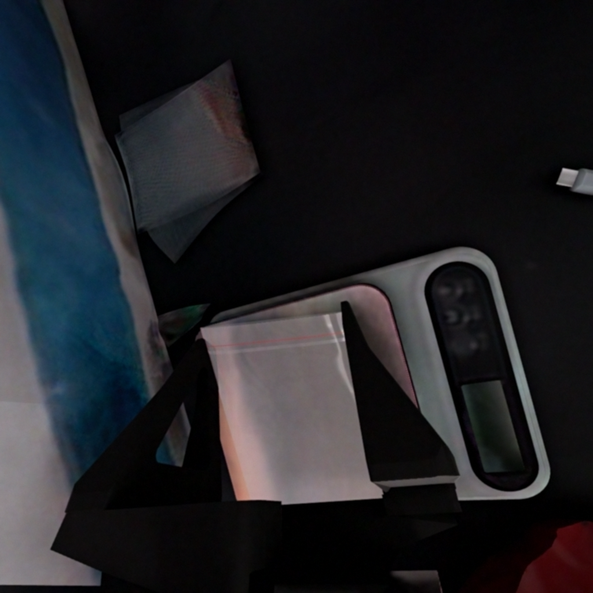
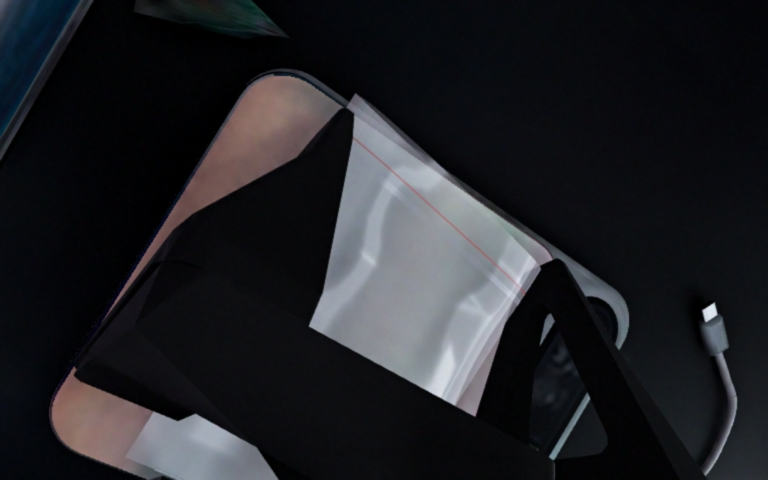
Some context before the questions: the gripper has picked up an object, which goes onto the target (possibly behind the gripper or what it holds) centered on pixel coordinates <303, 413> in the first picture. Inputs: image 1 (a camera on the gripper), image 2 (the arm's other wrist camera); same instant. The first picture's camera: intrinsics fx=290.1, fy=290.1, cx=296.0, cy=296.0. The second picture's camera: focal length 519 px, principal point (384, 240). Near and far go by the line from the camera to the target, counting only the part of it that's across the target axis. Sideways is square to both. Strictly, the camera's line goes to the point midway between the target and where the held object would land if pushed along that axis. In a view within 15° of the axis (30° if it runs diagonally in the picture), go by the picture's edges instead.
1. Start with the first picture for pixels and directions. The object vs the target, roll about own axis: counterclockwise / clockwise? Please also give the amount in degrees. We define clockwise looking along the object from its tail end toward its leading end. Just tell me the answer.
clockwise, 1 deg

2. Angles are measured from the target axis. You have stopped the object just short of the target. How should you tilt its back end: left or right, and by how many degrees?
Left, 4°

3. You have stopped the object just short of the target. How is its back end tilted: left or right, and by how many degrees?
Right, 4°

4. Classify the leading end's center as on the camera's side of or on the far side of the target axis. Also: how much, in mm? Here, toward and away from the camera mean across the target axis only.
camera's side, 5 mm

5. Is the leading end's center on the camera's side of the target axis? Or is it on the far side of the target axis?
camera's side
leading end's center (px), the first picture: (296, 417)
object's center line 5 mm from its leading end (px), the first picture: (293, 422)
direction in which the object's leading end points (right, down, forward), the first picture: [0.23, -0.11, 0.97]
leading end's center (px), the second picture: (356, 345)
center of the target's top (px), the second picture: (332, 339)
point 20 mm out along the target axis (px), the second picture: (345, 361)
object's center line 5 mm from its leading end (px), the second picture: (361, 352)
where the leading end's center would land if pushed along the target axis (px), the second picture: (346, 329)
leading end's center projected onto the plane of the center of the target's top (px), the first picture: (304, 404)
